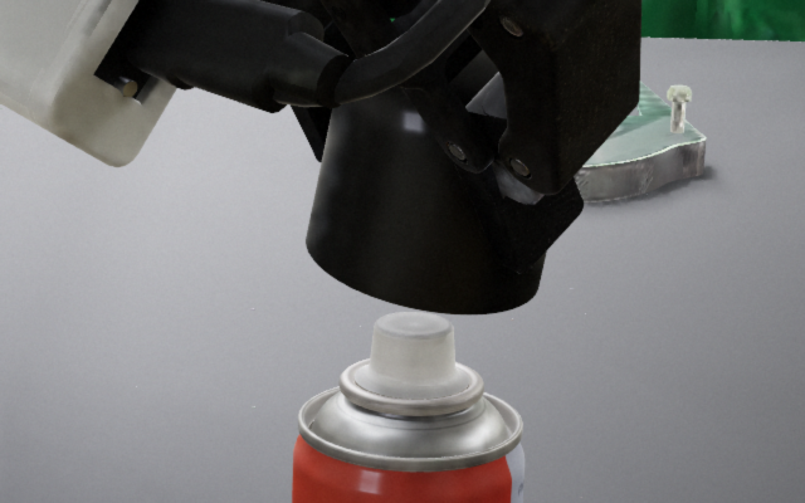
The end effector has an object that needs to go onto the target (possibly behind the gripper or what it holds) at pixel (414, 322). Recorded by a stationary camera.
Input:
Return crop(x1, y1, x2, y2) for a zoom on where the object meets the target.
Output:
crop(200, 0, 630, 430)
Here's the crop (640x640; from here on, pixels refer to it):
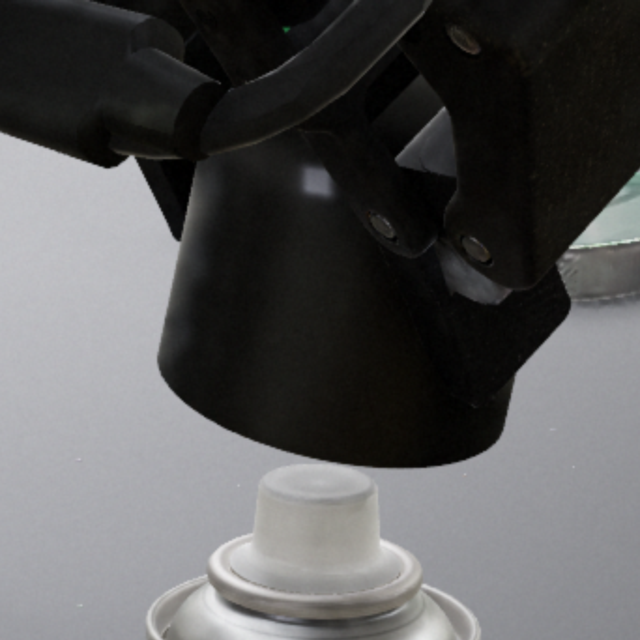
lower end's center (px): [331, 389]
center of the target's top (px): [318, 480]
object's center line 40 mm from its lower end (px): [385, 136]
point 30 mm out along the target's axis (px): [326, 286]
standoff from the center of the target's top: 14.6 mm
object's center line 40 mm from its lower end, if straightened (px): [341, 123]
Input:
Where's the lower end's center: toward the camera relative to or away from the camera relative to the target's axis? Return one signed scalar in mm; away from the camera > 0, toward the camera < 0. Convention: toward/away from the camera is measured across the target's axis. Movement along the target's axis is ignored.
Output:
-1.0
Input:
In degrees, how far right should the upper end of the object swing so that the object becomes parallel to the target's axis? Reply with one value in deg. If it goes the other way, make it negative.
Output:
-9.1
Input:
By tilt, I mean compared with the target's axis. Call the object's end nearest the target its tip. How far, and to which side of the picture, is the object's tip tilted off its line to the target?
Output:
9.1° to the left
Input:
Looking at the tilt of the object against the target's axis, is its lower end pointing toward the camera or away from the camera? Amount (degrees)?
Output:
away, 6.2 deg
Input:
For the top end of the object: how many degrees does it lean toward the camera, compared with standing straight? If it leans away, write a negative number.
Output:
+6.2°
